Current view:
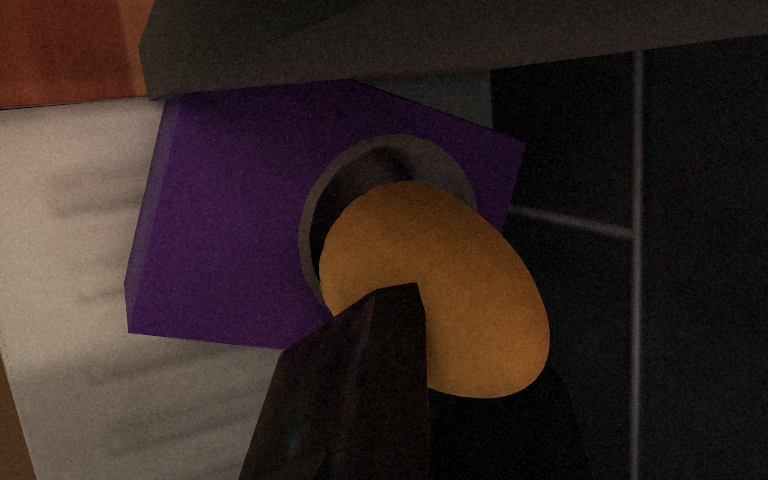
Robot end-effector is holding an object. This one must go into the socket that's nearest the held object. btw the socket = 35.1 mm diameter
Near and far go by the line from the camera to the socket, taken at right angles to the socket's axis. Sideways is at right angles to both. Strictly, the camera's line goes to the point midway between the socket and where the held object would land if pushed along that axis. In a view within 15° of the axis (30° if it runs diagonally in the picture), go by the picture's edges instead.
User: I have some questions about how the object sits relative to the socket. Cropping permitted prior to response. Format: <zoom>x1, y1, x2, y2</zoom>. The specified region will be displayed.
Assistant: <zoom>200, 40, 610, 450</zoom>
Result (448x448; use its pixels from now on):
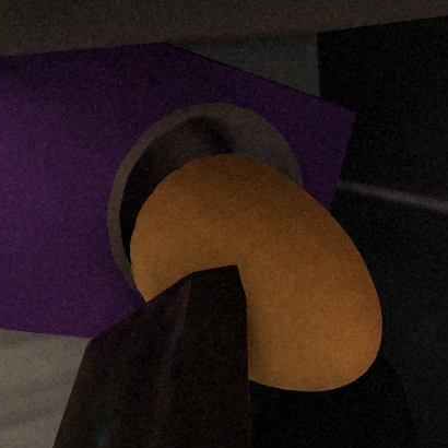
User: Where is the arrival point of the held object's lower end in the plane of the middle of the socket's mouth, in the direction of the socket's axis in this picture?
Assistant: (208, 239)
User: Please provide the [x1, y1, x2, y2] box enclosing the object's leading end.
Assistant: [128, 152, 298, 328]
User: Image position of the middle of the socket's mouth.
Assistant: (212, 213)
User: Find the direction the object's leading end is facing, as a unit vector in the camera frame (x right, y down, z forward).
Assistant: [-0.36, -0.27, 0.89]
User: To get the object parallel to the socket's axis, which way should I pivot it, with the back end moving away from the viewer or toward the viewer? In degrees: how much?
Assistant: Away, 1°
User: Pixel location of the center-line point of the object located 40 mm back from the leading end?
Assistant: (347, 346)
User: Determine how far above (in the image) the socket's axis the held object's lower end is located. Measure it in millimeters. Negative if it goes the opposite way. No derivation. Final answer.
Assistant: -4.6
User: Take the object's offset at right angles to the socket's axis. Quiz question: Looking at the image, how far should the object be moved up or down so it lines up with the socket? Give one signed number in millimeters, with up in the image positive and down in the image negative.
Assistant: +4.6 mm
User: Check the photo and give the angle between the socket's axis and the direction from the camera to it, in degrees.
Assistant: 28°
